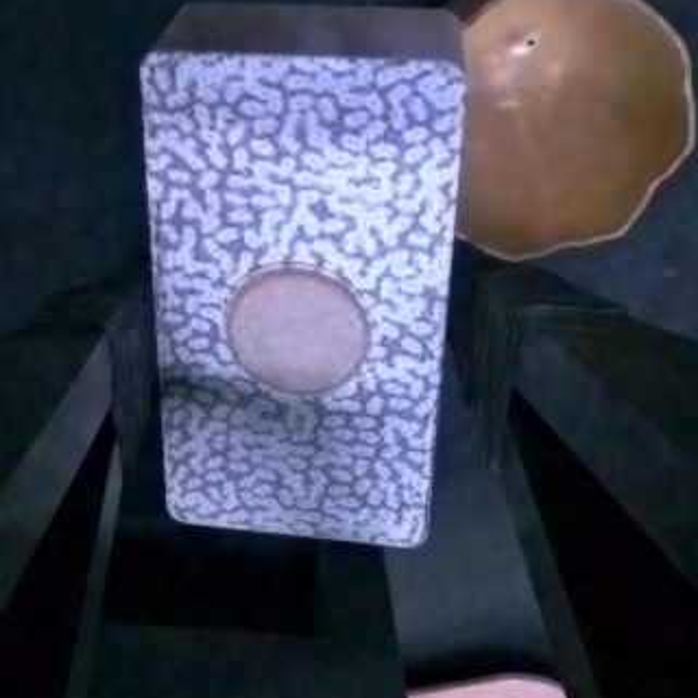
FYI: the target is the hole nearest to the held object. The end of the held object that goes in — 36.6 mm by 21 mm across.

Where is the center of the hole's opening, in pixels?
(210, 572)
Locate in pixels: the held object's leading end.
(301, 487)
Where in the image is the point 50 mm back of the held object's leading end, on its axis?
(307, 185)
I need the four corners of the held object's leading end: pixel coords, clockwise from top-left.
(196, 431), (423, 453), (423, 552), (168, 524)
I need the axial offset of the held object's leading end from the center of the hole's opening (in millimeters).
20 mm
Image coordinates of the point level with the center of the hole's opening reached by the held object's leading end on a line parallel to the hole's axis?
(286, 581)
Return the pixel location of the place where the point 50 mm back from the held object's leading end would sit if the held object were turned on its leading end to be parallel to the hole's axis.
(346, 189)
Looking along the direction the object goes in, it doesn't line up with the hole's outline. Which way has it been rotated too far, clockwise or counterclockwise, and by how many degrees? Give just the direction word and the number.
clockwise 8.9
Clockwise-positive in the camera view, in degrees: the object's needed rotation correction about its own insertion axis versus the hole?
-8.9°
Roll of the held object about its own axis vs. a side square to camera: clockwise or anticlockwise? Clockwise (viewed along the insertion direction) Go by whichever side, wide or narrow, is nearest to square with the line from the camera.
Clockwise
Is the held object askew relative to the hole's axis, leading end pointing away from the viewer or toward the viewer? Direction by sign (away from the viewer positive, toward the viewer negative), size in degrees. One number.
-0.6
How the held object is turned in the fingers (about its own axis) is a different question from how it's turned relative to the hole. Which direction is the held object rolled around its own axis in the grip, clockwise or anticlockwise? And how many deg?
Clockwise, 7.8°
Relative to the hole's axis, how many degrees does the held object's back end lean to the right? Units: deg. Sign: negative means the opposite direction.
-5.5
